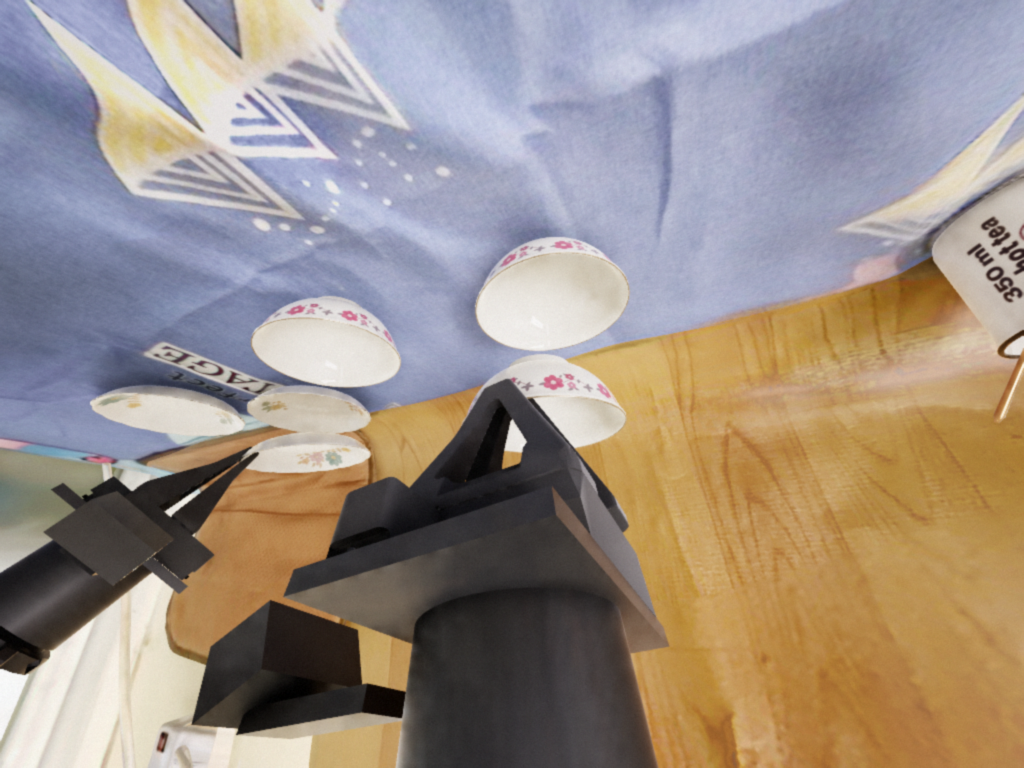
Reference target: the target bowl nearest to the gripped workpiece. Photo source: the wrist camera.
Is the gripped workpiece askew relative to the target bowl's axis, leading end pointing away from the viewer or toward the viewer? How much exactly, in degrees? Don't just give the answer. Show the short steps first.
Leading end at (538,370)
20 mm back along its center line: (540,400)
If it were straight, that would be at (541,400)
The difference has a component of 0.2 px toward the viewer
At about 0.67 px/mm, that's 0.2 / 0.67 = 0.3 mm
Its rear end leans asin(0.3 / 20) = 1° that way, so its leading end points away from the viewer
So: 1 degree away
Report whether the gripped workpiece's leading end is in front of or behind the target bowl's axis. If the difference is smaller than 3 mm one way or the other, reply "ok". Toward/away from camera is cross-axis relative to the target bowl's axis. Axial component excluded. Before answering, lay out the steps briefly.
Leading end at (538,370), target bowl at (551,310)
Gap along the axis ≈ 30.1 mm
Pushed straight in, it lands at (533,329)
Its miss has a component of 16.0 px away from the viewer
Scale that way ≈ 0.94 px/mm
Offset = 16.0 / 0.94 = 17.0 mm
So: behind
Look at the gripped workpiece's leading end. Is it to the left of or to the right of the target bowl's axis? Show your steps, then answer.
Leading end at (538,370), target bowl at (551,310)
Gap along the axis ≈ 30.1 mm
Pushed straight in, it lands at (533,329)
Its miss has a component of 20.2 px to the left
Scale that way ≈ 1.62 px/mm
Offset = 20.2 / 1.62 = 12.5 mm
So: left
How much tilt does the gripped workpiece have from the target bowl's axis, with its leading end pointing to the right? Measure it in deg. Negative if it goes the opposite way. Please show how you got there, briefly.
Leading end at (538,370)
20 mm back along its center line: (540,400)
If it were straight, that would be at (541,400)
The difference has a component of 1.2 px to the left
At about 1.72 px/mm, that's 1.2 / 1.72 = 0.7 mm
Its rear end leans asin(0.7 / 20) = 2° that way, so its leading end points to the right
So: 2
